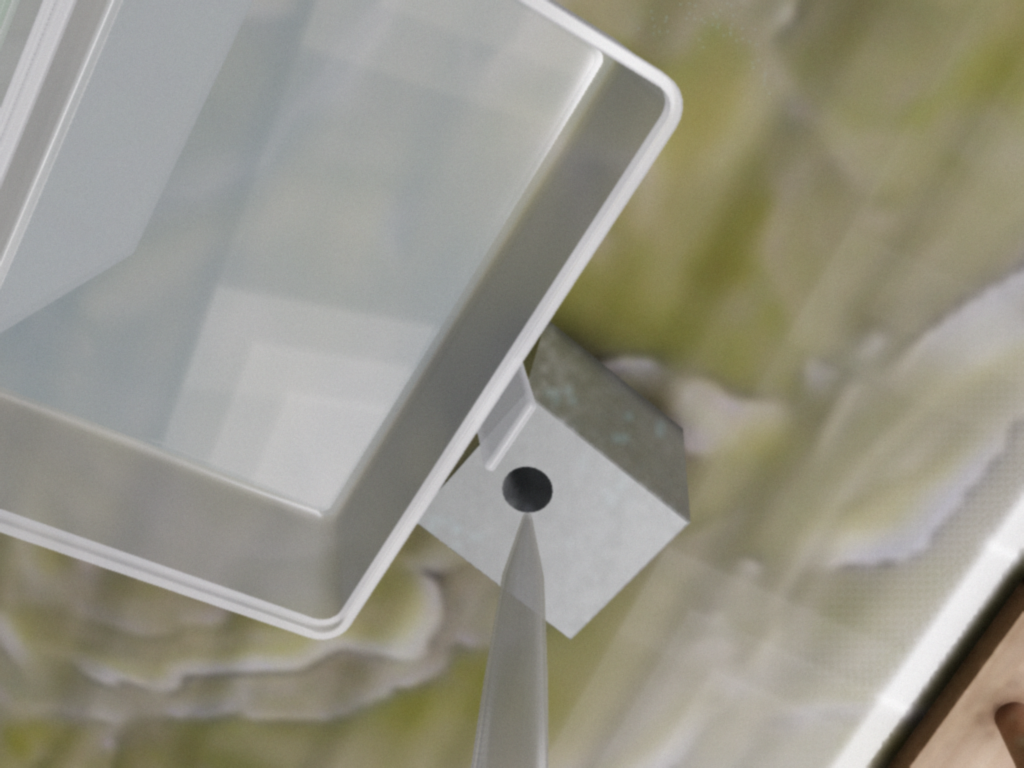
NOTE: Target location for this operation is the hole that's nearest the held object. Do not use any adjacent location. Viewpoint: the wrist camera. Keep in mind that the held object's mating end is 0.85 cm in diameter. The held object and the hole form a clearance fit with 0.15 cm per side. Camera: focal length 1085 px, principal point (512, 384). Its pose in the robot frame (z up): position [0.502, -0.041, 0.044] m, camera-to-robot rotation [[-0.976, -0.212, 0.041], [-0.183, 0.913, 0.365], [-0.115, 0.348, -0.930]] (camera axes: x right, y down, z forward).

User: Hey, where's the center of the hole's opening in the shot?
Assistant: (527, 489)
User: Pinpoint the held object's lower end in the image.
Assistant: (527, 516)
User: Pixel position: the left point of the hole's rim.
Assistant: (502, 484)
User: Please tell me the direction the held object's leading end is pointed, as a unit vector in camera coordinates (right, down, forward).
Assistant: [0.04, -0.23, 0.97]
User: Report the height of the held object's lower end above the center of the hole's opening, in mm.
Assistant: 1.3
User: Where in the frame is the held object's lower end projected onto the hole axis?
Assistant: (526, 492)
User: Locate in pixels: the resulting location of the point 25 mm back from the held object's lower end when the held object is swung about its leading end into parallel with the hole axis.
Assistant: (515, 571)
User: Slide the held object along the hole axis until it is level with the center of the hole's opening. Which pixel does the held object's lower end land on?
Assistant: (527, 513)
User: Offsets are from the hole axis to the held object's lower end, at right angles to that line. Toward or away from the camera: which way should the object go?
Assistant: Toward the camera
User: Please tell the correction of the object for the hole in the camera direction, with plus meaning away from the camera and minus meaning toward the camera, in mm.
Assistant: -6.0 mm
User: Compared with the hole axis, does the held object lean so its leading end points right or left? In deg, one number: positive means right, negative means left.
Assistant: -2.9
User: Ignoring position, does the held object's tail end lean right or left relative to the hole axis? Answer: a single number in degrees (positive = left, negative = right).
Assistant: -2.9
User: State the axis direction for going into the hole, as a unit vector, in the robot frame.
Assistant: [0.00, 0.00, -1.00]
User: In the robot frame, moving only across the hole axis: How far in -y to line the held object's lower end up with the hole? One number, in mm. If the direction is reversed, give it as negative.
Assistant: 6.0
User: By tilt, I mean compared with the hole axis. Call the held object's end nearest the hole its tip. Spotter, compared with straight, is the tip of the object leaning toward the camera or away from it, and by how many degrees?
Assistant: Away from the camera, 7.9°
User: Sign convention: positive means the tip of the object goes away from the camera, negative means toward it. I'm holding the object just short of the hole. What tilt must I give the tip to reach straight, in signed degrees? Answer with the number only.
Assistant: -7.9
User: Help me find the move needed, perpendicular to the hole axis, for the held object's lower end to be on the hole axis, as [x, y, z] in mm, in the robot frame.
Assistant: [1.3, -6.0, 0.0]
